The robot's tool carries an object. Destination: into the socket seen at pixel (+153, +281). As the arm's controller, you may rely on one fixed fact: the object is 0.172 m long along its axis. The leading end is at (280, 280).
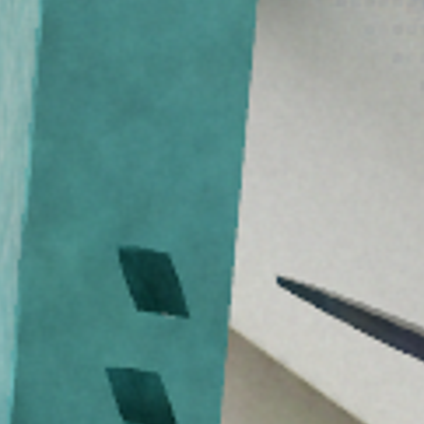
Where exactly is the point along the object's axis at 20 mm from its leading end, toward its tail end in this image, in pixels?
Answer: (345, 309)
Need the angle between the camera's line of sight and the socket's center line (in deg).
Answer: 22
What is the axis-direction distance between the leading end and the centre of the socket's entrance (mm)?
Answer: 25
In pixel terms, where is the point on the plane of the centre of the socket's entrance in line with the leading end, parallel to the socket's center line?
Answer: (202, 272)
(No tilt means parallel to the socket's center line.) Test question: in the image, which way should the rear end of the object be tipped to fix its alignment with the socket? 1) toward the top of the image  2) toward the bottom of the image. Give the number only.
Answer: 1
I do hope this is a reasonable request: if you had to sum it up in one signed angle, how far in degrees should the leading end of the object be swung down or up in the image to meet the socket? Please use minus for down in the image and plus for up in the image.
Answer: -9°
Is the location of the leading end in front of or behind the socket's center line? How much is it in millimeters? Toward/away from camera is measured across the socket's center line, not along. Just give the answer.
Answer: 7 mm behind
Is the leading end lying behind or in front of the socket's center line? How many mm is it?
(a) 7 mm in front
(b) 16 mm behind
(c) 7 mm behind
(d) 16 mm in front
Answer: c
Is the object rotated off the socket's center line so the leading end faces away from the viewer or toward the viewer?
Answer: away
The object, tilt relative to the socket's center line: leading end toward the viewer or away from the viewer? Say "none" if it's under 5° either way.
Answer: none
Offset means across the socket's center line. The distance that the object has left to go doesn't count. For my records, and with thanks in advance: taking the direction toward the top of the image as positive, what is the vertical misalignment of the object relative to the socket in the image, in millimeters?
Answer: +2 mm
